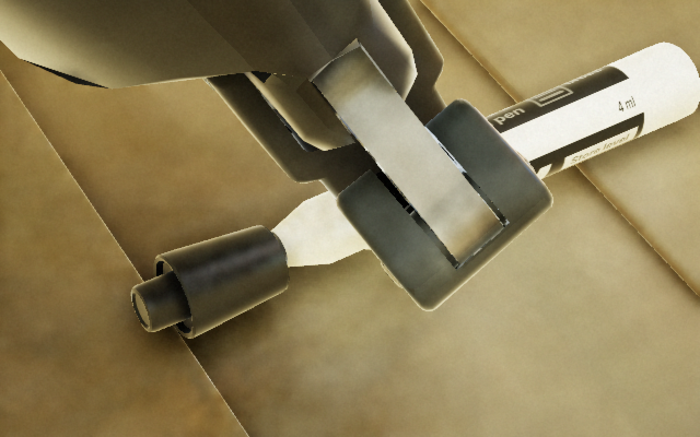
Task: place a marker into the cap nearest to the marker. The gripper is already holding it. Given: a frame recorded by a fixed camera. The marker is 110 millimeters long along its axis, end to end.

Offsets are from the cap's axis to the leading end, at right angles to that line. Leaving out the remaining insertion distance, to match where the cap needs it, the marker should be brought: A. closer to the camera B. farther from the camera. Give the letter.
B

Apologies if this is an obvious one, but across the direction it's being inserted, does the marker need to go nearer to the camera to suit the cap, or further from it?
further

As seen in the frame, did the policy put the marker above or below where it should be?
Above

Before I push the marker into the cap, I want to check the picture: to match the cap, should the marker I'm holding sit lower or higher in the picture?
lower
